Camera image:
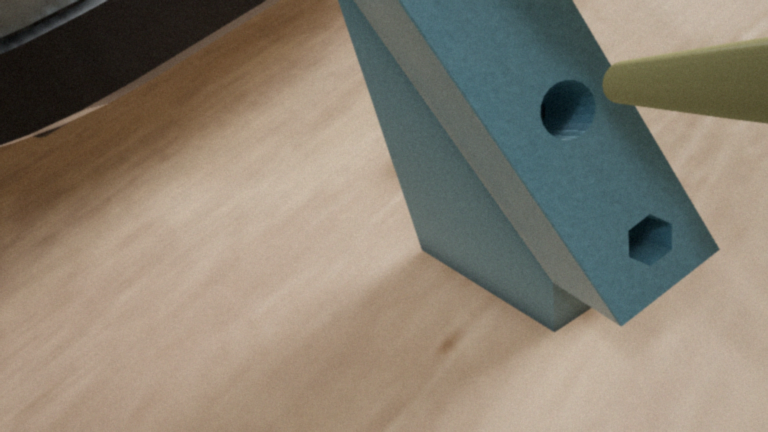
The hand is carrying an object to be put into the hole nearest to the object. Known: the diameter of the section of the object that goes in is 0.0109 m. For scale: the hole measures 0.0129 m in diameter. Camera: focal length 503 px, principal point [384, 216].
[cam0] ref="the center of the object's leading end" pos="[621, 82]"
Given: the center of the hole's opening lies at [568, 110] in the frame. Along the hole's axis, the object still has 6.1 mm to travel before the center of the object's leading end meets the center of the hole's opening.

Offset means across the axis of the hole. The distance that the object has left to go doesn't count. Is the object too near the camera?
No
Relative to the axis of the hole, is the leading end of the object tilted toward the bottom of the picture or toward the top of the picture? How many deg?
up, 4 degrees
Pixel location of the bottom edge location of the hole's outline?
[568, 139]
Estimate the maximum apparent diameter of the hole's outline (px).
60 px
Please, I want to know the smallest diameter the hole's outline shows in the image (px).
54 px
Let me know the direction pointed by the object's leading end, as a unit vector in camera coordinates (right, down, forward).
[-0.16, -0.25, 0.96]
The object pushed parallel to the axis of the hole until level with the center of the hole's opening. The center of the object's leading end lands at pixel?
[604, 84]
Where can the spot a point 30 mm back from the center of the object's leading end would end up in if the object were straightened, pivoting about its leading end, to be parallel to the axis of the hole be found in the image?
[741, 66]
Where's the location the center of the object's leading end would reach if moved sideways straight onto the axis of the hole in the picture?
[582, 109]
